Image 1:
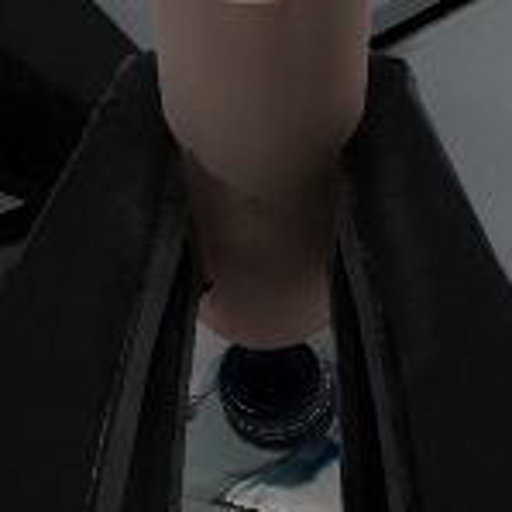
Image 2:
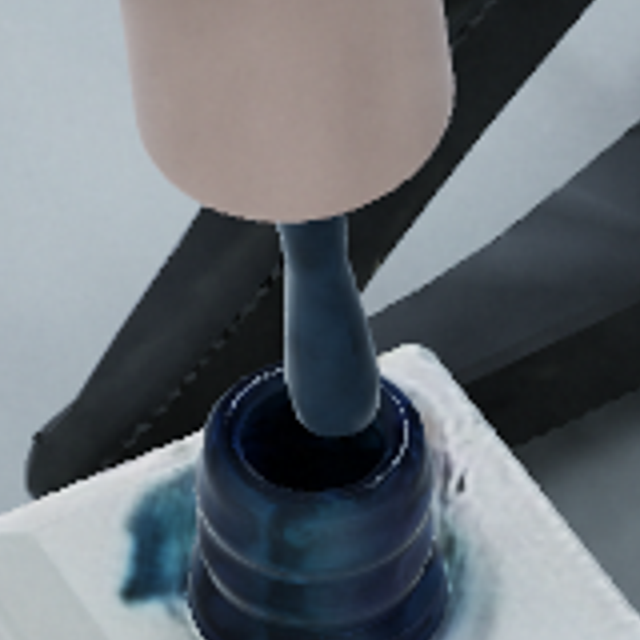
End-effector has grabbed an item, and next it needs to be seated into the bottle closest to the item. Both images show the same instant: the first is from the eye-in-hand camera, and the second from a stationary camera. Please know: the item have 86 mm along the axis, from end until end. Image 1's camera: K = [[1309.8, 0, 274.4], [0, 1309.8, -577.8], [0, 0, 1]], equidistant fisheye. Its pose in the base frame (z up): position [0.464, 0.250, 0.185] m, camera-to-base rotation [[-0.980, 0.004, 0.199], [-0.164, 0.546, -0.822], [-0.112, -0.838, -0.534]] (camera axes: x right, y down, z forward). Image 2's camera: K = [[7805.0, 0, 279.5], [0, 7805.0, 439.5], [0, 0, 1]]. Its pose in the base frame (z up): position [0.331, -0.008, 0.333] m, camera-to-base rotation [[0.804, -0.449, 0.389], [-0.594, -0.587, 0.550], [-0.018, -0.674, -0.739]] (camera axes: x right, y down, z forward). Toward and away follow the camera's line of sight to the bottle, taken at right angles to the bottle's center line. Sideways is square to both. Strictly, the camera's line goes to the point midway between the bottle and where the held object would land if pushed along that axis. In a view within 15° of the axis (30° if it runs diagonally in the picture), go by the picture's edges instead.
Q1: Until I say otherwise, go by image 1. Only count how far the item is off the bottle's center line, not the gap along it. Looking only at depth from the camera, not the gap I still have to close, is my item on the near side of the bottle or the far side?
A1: It's on the far side.
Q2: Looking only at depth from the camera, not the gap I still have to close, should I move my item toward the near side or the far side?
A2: Toward the near side.
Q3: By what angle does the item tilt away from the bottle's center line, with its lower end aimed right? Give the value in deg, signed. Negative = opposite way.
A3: -6
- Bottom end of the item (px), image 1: [267, 350]
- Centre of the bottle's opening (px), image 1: [268, 373]
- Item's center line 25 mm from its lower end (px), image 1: [266, 275]
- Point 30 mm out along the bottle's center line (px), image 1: [230, 288]
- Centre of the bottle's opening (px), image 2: [313, 429]
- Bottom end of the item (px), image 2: [338, 416]
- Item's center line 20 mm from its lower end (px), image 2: [303, 166]
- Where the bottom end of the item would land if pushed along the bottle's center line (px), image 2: [339, 452]
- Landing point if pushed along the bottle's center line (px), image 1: [270, 356]
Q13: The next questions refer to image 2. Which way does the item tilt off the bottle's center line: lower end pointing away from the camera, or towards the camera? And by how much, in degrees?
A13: 5° away
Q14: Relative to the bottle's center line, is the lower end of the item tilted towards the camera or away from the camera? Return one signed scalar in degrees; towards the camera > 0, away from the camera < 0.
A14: -5
